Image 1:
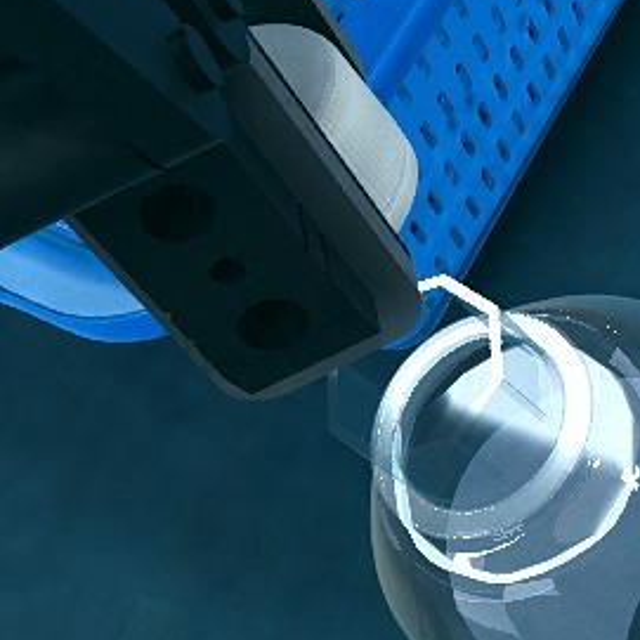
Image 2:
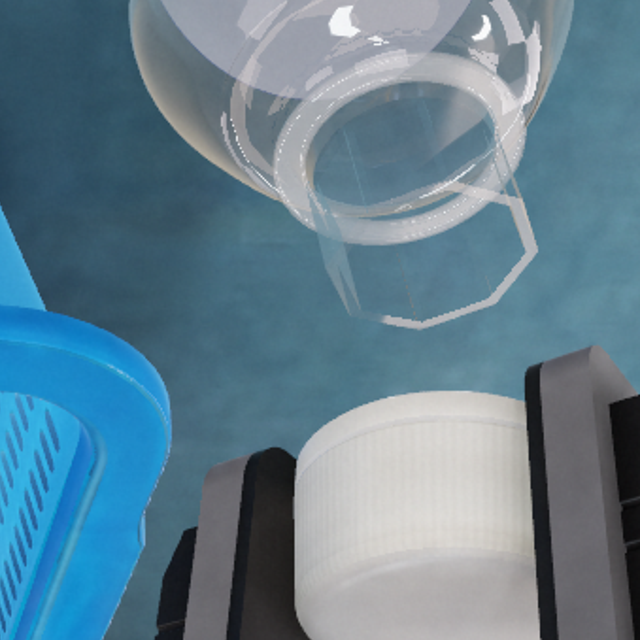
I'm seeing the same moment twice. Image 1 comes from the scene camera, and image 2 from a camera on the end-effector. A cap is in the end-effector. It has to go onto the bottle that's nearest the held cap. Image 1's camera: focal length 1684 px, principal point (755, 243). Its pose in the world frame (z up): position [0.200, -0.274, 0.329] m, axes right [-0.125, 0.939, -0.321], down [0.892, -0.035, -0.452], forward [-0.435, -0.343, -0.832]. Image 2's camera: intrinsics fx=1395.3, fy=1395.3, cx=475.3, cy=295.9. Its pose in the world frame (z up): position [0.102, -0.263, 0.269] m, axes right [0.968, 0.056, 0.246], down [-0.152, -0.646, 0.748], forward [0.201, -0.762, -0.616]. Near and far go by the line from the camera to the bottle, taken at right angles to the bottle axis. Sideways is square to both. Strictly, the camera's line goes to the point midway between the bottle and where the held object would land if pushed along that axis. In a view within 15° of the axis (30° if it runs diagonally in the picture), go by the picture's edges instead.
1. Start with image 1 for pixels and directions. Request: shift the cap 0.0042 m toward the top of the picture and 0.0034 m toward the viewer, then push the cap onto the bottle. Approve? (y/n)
No. That move goes the wrong way. Swing the cap's tail end 9 degrees toward the bottom of the picture and 9 degrees toward the viewer, pivoting on its leading end. Move the cap 0.0042 m toward the bottom of the picture and 0.0034 m toward the viewer. Then slide it straight on.
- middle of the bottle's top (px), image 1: (413, 369)
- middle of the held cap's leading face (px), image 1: (291, 222)
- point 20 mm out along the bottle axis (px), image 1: (325, 299)
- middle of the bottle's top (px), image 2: (434, 259)
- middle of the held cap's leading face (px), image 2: (446, 472)
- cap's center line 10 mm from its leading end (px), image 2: (447, 559)
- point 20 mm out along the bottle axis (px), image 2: (476, 395)
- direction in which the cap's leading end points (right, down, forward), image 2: [-0.02, -0.79, 0.62]
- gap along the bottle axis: 0.0284 m
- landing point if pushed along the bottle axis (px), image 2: (389, 269)
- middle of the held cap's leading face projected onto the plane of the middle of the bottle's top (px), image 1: (418, 329)
